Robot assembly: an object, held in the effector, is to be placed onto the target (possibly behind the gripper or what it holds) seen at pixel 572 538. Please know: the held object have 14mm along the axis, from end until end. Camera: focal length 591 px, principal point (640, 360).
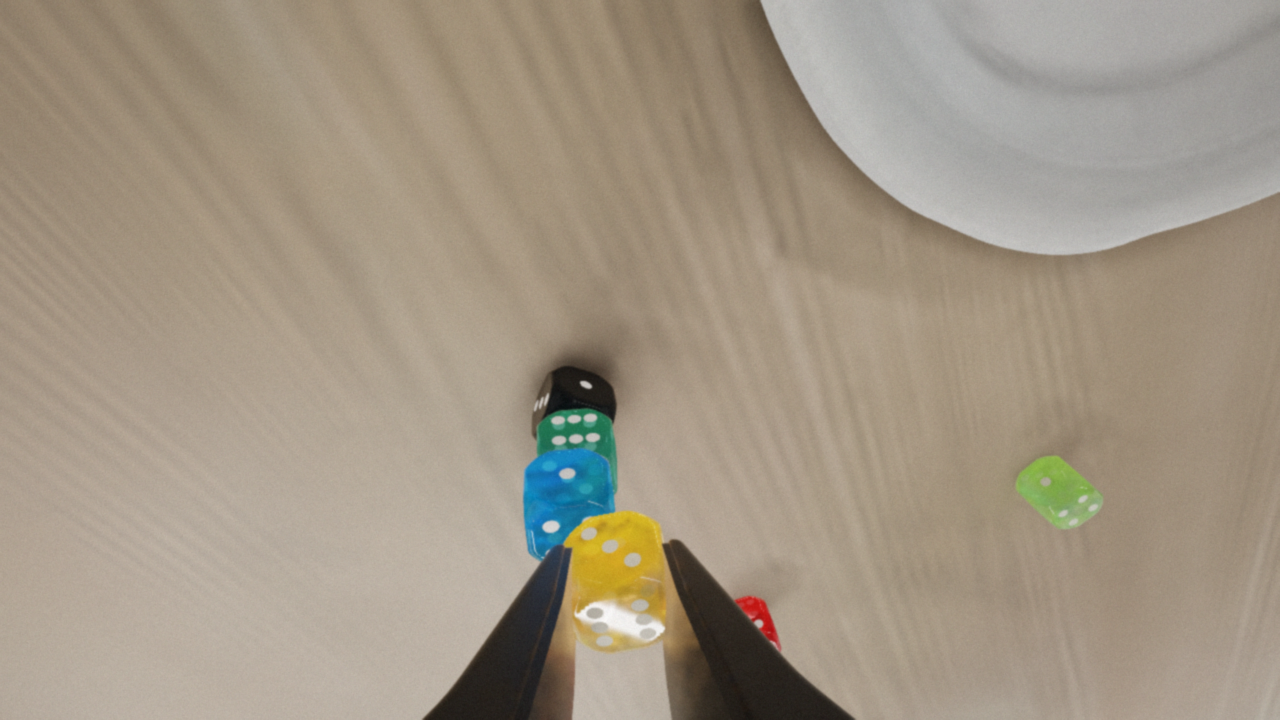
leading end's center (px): (618, 542)
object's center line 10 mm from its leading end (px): (620, 597)
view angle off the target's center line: 47.2°
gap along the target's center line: 2 mm
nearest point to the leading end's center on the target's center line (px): (572, 549)
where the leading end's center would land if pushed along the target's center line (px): (616, 531)
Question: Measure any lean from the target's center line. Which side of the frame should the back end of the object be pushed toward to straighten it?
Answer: Right
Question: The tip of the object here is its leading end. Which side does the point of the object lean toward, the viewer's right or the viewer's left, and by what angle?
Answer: The viewer's right, 5.0°
